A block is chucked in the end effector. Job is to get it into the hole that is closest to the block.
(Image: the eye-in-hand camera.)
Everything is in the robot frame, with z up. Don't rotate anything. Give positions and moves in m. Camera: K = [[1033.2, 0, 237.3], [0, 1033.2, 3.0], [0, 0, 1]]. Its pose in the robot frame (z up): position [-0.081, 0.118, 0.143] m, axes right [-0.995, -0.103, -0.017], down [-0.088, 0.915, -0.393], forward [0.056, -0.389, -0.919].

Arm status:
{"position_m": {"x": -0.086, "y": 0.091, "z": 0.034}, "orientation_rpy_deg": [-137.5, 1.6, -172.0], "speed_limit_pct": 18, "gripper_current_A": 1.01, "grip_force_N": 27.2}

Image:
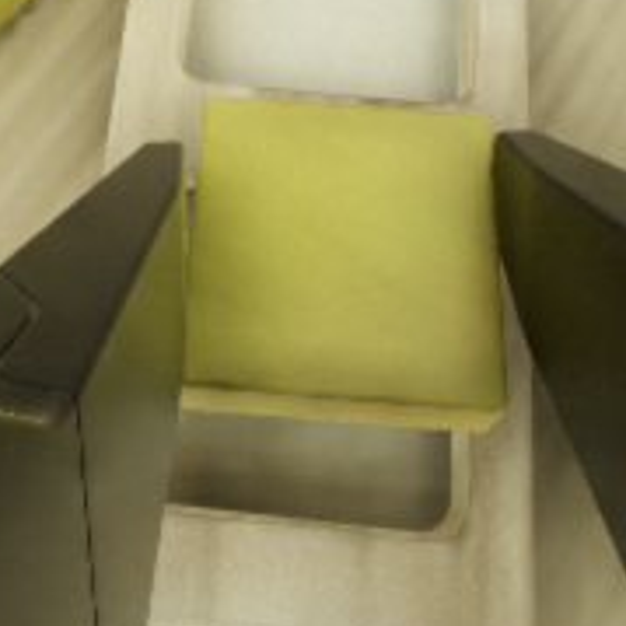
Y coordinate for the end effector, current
0.091 m
